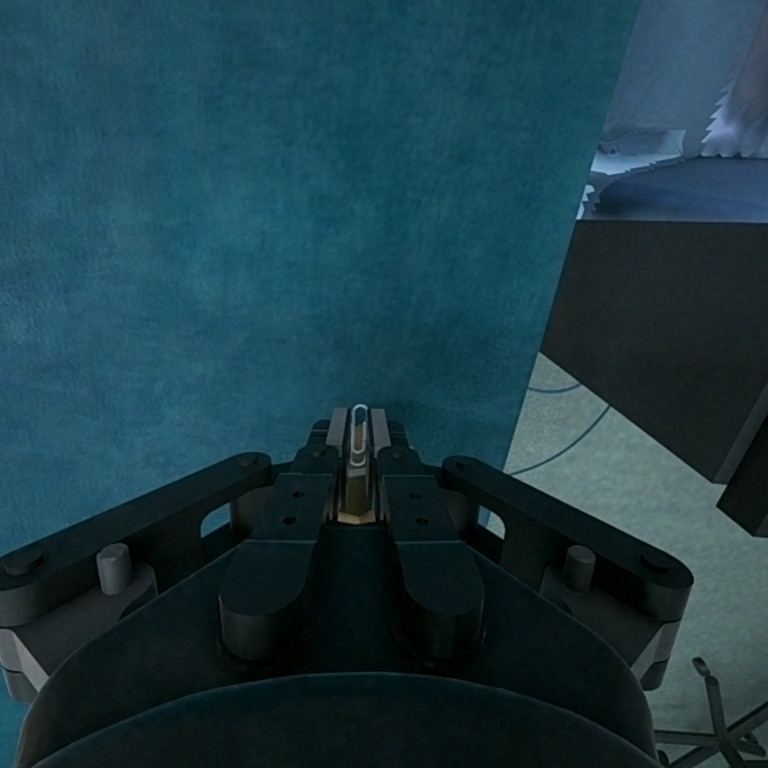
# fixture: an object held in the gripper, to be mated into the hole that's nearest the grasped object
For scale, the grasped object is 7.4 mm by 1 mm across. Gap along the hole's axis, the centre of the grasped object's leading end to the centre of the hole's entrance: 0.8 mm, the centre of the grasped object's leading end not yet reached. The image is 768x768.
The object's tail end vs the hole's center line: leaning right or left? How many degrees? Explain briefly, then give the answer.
Leading end at (357, 466)
20 mm back along its center line: (358, 422)
If it were straight, that would be at (349, 423)
The difference has a component of 9.5 px right
At about 2.54 px/mm, that's 9.5 / 2.54 = 3.7 mm
Its tail end leans asin(3.7 / 20) = 11° that way, so its leading end points left
=> right, 11°
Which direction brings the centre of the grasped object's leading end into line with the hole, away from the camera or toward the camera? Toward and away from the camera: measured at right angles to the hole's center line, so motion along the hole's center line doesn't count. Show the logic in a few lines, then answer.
Leading end at (357, 466), hole at (359, 471)
Gap along the axis ≈ 0.8 mm
Pushed straight in, it lands at (358, 467)
Its miss has a component of 4.6 px away from the camera
Scale that way ≈ 1.39 px/mm
Offset = 4.6 / 1.39 = 3.3 mm
=> toward
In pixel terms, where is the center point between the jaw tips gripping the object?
(358, 438)
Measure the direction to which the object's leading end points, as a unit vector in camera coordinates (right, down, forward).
[-0.05, 0.93, 0.37]
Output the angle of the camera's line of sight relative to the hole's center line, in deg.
56°
